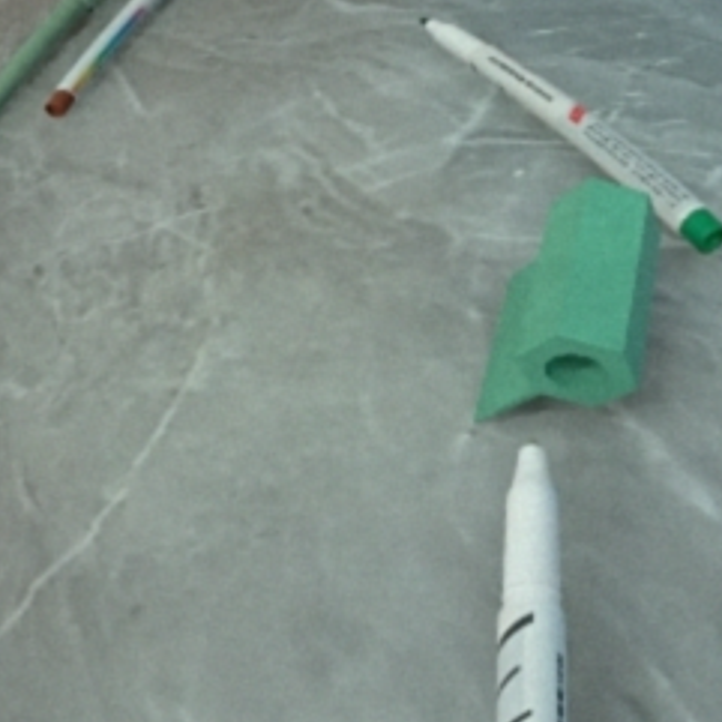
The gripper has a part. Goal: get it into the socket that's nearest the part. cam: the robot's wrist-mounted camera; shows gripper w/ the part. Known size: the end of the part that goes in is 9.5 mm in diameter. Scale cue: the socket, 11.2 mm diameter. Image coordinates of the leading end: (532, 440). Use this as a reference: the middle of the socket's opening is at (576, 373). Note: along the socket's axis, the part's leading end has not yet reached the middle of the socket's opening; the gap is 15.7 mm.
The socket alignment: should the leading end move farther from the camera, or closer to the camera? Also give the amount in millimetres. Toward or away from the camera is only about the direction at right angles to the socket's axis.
Farther, 0.4 mm
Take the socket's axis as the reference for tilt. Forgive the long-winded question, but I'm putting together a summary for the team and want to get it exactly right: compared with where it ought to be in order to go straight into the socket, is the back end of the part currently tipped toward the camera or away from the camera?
Toward
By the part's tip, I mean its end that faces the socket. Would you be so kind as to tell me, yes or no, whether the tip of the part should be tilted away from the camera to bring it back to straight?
No
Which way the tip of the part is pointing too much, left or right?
It points too much to the left.
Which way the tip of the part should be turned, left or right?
It should be turned to the right.
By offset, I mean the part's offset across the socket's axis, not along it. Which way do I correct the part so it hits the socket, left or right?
right
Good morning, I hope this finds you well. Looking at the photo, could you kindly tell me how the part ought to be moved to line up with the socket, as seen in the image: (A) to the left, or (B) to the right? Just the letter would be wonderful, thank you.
B
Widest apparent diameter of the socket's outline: 64 px
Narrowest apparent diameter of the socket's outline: 35 px
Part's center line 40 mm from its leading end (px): (531, 663)
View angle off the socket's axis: 55°
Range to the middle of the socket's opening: 14.1 cm
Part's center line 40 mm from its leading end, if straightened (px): (488, 669)
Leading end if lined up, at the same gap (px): (562, 447)
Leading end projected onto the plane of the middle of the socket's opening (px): (548, 366)
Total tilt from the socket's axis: 12°
